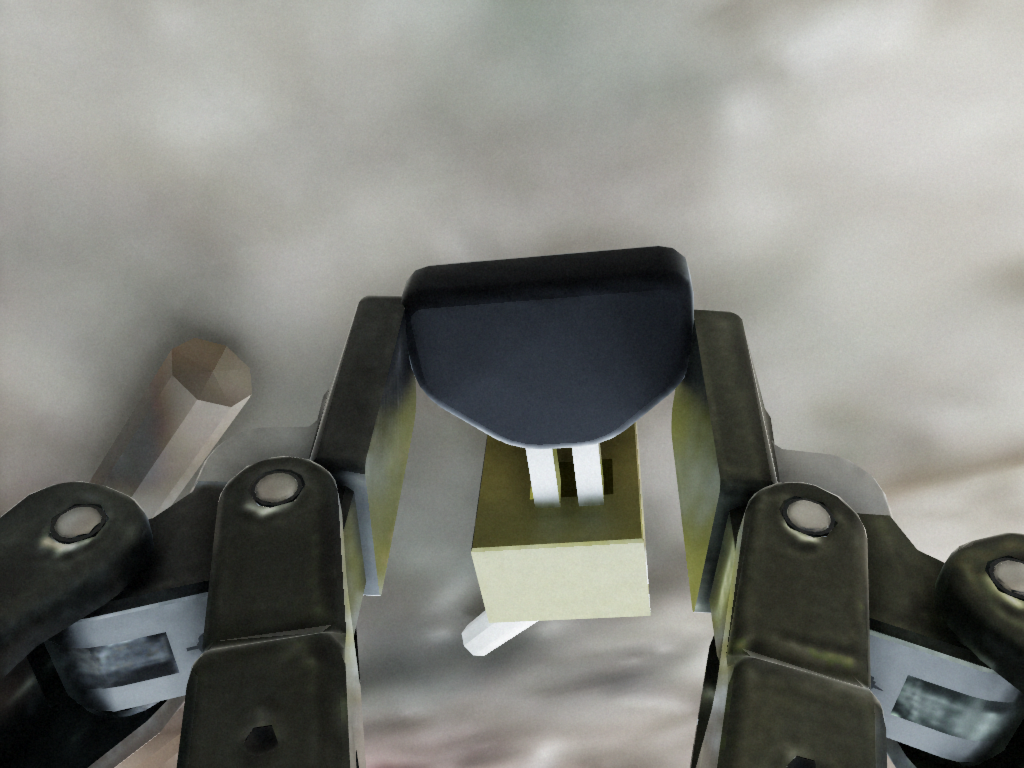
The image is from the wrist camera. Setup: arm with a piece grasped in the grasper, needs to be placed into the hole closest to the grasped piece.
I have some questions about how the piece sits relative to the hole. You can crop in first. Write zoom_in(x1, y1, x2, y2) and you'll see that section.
zoom_in(380, 270, 680, 570)
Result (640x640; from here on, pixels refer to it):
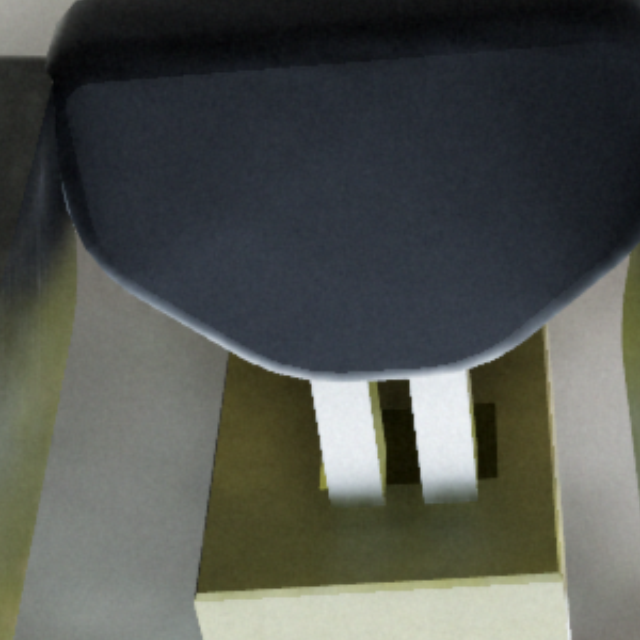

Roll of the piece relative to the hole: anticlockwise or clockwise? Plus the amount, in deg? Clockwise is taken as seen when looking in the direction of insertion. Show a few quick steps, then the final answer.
Across its leading end, its midline runs from (333, 480) to (477, 473)
Matched to the hole, that would run from (333, 480) to (477, 473)
So it's rolled about 0°
Final answer: 0 degrees

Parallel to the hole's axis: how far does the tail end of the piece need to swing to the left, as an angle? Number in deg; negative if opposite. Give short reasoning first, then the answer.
Leading end at (404, 477)
30 mm back along its center line: (363, 151)
If it were straight, that would be at (354, 150)
The difference has a component of 8.5 px to the right
At about 14.95 px/mm, that's 8.5 / 14.95 = 0.6 mm
Its tail end leans asin(0.6 / 30) = 1° that way, so its leading end points to the left
Final answer: 1

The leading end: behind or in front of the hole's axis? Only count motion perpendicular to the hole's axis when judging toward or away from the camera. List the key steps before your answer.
Leading end at (404, 477), hole at (408, 445)
Gap along the axis ≈ 1.1 mm
Pushed straight in, it lands at (406, 488)
Its miss has a component of 42.0 px toward the viewer
Scale that way ≈ 8.83 px/mm
Offset = 42.0 / 8.83 = 4.8 mm
Final answer: In front

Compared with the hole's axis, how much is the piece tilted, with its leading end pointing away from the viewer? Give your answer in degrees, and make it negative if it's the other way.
0

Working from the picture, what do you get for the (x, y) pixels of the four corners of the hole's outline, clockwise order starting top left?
(325, 414), (495, 402), (497, 478), (319, 489)

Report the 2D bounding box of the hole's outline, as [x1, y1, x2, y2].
[319, 402, 497, 489]

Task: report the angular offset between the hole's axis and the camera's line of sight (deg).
48 degrees

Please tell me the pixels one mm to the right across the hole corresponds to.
12.8

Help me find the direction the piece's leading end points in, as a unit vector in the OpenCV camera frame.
[0.13, 0.80, 0.59]

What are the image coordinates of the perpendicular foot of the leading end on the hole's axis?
(407, 434)
